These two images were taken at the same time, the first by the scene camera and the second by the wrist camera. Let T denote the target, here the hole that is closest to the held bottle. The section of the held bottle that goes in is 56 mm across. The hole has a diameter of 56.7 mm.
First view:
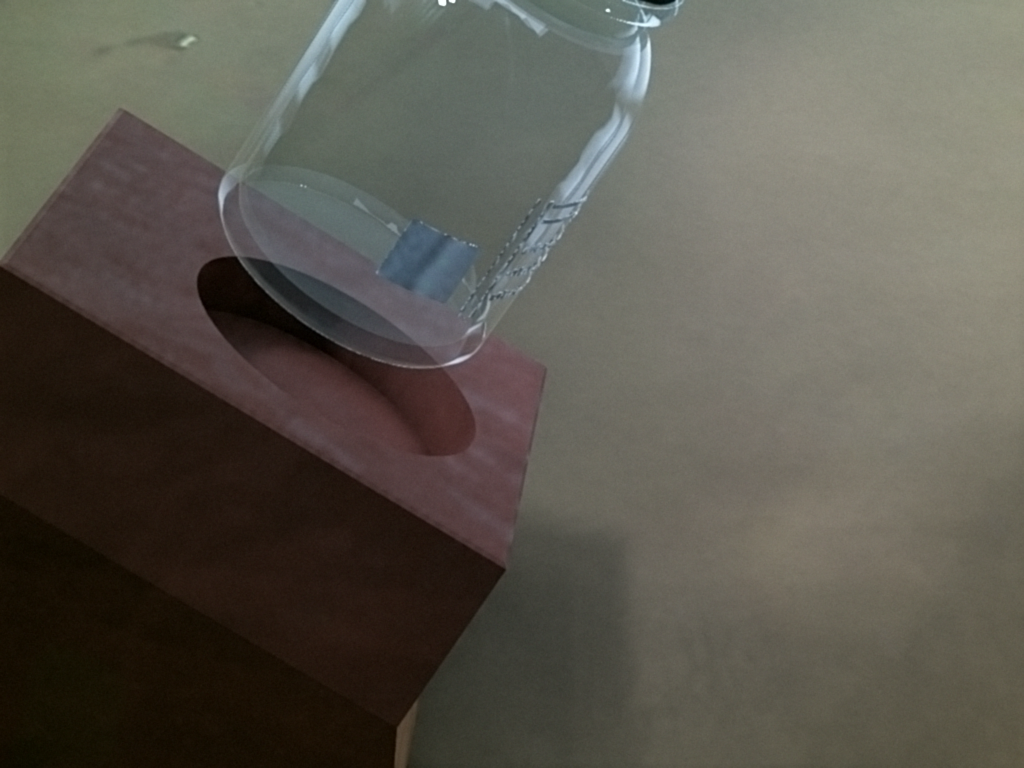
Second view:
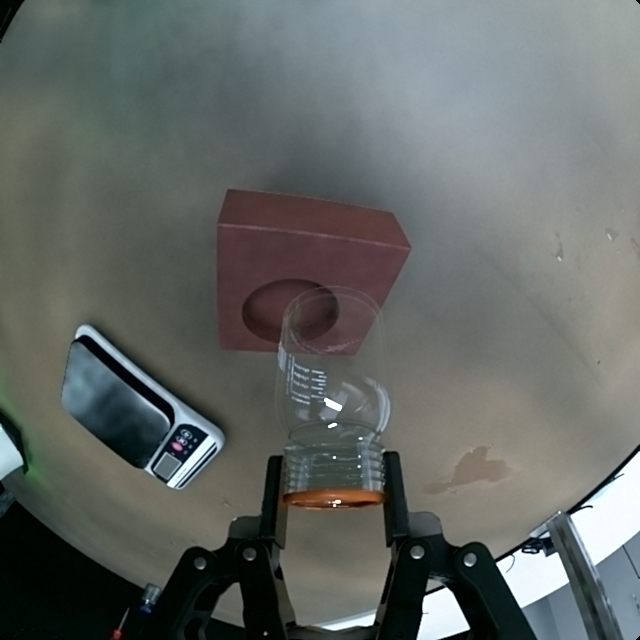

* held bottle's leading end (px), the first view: (344, 273)
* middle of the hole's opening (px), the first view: (338, 354)
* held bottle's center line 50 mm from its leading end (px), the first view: (487, 61)
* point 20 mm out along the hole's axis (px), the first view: (396, 263)
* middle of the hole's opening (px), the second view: (290, 315)
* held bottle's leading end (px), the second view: (332, 318)
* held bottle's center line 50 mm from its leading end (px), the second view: (333, 398)
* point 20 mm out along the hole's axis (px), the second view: (292, 343)
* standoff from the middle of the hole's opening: 5.2 mm
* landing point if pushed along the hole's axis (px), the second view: (331, 311)
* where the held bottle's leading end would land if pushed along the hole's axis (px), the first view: (330, 295)
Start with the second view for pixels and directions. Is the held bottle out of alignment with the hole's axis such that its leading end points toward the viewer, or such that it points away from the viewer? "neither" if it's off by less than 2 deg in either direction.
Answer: neither
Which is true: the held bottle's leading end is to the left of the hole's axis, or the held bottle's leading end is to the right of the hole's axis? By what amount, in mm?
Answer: right, 23.7 mm
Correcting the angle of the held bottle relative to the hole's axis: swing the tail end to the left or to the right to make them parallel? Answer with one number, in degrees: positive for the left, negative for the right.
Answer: -7
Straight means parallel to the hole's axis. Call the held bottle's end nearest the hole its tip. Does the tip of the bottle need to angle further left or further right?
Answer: Further left
